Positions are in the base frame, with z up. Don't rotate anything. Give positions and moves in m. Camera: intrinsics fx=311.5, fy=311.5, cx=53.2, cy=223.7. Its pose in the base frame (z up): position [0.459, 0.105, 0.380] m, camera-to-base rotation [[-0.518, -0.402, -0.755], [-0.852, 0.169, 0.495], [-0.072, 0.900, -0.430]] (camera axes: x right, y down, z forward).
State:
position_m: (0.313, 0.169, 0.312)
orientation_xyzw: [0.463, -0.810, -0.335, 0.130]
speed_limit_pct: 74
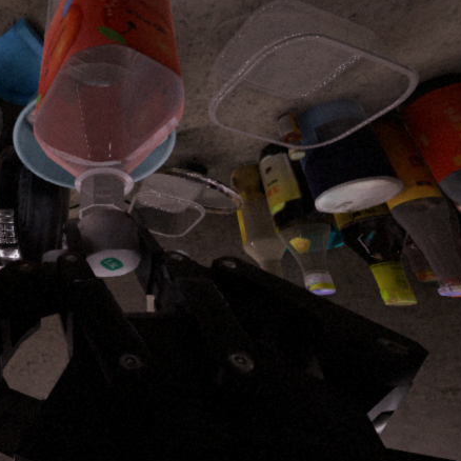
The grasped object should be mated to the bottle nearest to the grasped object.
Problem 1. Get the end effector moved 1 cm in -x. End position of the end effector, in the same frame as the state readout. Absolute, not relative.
(0.303, 0.169, 0.312)
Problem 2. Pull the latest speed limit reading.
74%
